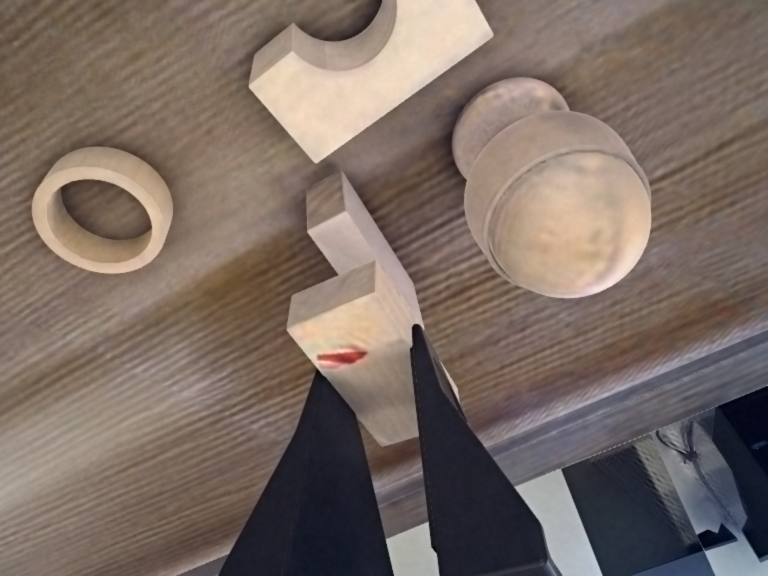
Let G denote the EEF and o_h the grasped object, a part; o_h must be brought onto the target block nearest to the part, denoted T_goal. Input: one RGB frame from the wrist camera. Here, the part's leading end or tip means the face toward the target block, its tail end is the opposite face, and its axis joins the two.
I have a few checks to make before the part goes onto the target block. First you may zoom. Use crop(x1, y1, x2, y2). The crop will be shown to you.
crop(140, 110, 480, 450)
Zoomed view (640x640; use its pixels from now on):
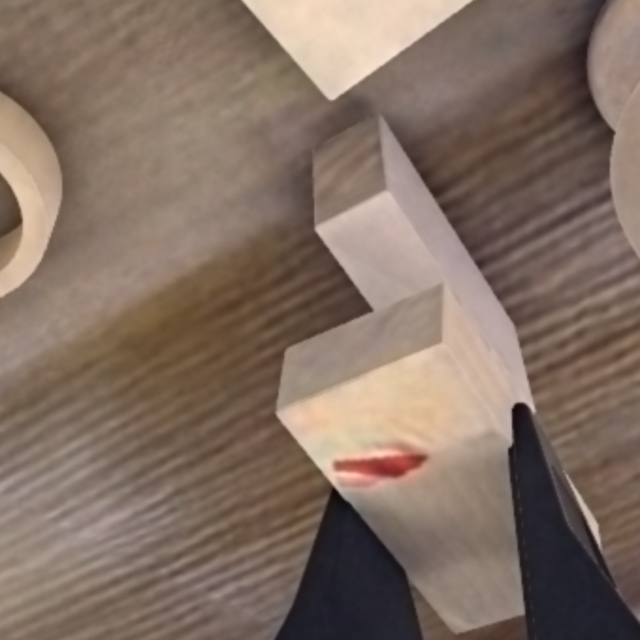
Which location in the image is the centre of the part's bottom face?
(449, 440)
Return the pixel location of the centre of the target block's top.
(433, 329)
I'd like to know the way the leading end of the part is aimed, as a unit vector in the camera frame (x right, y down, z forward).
[0.00, -0.64, 0.77]
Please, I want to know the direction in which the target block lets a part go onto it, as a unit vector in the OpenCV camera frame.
[-0.10, -0.61, 0.78]
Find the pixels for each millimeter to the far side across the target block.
4.3
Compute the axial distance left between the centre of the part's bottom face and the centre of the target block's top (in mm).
28.0
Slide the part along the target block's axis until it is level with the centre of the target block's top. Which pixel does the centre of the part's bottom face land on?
(435, 336)
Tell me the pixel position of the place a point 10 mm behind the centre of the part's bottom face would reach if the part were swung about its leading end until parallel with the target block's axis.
(455, 483)
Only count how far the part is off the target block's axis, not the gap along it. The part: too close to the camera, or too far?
Too far
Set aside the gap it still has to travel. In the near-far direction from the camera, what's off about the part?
It's too far from the camera.
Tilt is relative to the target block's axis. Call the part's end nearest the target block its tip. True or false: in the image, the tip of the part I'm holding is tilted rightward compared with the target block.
True
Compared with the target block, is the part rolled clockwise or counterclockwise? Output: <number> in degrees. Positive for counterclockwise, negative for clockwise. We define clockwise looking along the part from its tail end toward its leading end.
-1
